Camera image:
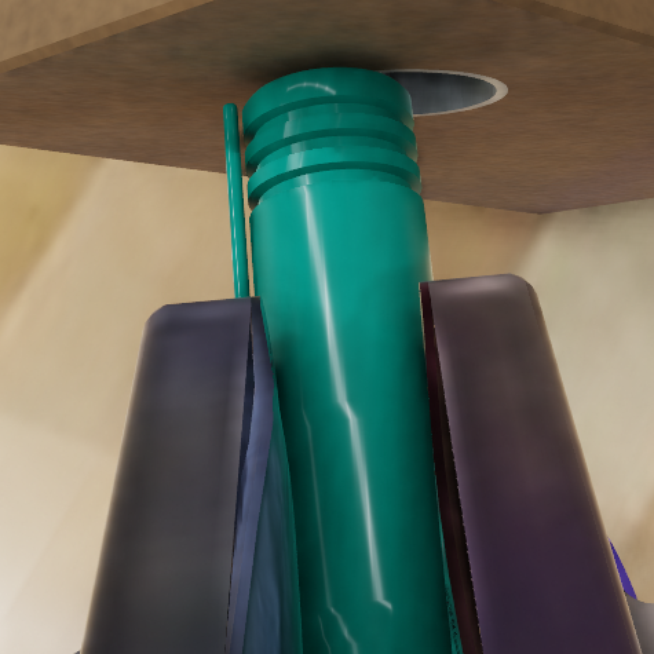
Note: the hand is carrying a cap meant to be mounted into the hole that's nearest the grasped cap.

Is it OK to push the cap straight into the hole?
No. Swing the cap's back end 4.8 degrees left and 12.8 degrees to the far side, pivoting on its leading end. Move the cap 5 mm right and 7 mm to the far side. Then guide it straight in.
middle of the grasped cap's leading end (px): (315, 103)
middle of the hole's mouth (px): (383, 95)
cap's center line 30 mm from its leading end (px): (361, 537)
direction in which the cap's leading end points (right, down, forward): [-0.11, -0.91, 0.41]
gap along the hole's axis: 2 mm
